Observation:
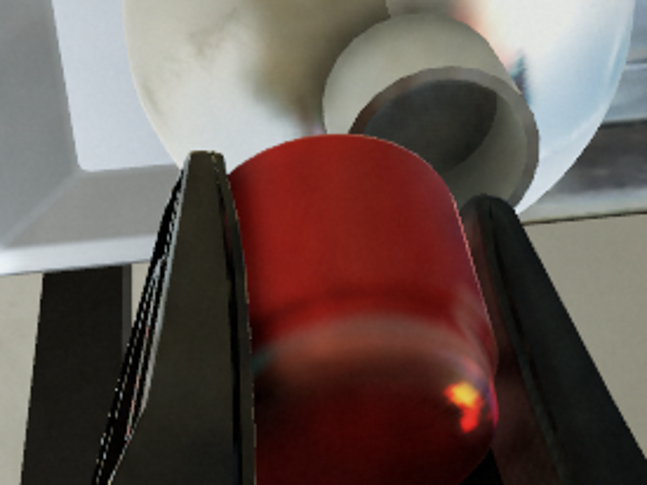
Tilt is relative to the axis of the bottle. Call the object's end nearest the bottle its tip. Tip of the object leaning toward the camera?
Yes

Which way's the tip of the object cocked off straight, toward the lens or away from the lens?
Toward

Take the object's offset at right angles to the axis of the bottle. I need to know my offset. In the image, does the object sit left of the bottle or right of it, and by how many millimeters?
Left of it, 14 mm

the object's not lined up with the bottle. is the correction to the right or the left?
to the right

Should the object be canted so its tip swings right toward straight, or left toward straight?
Left

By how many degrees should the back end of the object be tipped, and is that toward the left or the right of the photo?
4°, toward the right.

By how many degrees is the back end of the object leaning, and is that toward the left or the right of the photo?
4°, toward the left.
